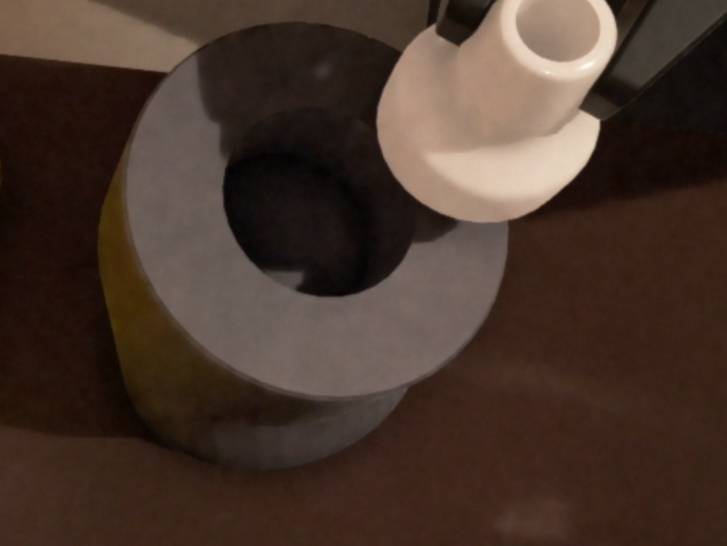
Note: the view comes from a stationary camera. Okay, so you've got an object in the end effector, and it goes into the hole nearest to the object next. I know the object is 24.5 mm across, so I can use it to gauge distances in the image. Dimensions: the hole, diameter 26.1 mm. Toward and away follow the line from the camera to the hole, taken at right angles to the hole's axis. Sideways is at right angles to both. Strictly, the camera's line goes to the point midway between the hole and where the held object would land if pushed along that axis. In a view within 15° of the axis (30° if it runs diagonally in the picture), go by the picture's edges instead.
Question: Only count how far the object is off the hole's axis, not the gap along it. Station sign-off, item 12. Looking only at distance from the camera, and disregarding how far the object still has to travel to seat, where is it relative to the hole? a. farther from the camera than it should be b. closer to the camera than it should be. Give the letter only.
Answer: a
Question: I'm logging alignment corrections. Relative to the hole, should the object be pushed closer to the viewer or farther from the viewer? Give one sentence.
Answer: It should be pushed closer to the viewer.
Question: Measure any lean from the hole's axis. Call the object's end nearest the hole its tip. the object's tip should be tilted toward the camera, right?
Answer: yes
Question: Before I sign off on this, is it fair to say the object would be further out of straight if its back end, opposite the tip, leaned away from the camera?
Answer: No
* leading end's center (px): x=474, y=130
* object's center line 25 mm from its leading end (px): x=546, y=39
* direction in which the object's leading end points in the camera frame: [0.02, 0.30, 0.95]
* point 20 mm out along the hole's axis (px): x=378, y=140
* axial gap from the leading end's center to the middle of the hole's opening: 10.2 mm
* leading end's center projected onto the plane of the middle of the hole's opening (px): x=439, y=159
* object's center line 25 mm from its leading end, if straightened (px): x=584, y=36
